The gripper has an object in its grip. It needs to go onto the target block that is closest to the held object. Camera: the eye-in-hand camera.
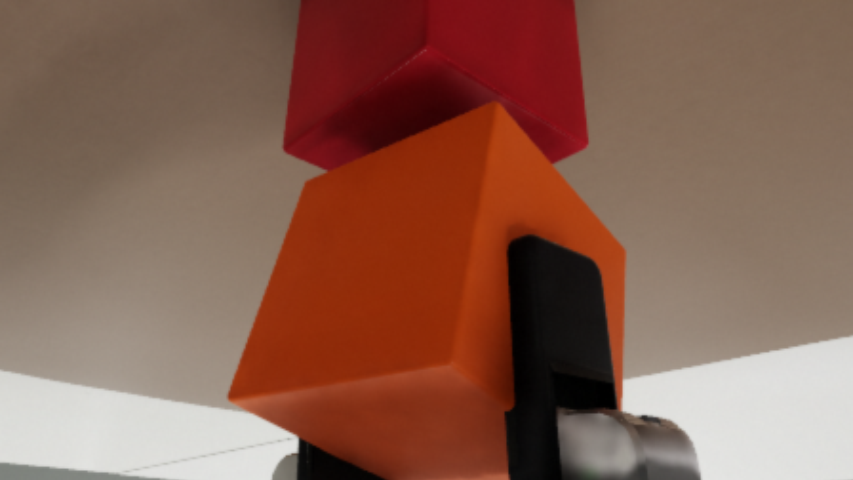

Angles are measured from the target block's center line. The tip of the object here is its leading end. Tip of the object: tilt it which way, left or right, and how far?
9.4° to the left
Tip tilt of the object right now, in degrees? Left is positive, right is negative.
-9.4°
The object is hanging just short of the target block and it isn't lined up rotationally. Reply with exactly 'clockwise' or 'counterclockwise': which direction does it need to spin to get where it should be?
counterclockwise
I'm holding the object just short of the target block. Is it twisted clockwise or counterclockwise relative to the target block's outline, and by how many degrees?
Clockwise, 8.5 degrees.
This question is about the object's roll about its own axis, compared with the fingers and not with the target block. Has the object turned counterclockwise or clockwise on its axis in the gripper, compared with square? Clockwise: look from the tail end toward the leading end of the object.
Clockwise
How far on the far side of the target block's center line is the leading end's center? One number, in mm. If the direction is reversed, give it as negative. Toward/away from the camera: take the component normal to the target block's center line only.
+1.1
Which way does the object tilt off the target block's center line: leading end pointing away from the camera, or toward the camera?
Away
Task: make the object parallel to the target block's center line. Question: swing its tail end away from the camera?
Yes
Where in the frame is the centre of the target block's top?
(434, 151)
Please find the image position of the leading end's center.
(465, 214)
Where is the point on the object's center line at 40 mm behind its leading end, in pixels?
(431, 393)
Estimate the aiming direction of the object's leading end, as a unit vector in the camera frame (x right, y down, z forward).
[0.18, -0.80, 0.57]
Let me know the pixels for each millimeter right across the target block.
4.6
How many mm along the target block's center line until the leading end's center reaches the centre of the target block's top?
15.0 mm
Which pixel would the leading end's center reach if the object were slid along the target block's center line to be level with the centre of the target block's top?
(464, 153)
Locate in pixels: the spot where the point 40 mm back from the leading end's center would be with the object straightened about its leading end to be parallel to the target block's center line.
(468, 406)
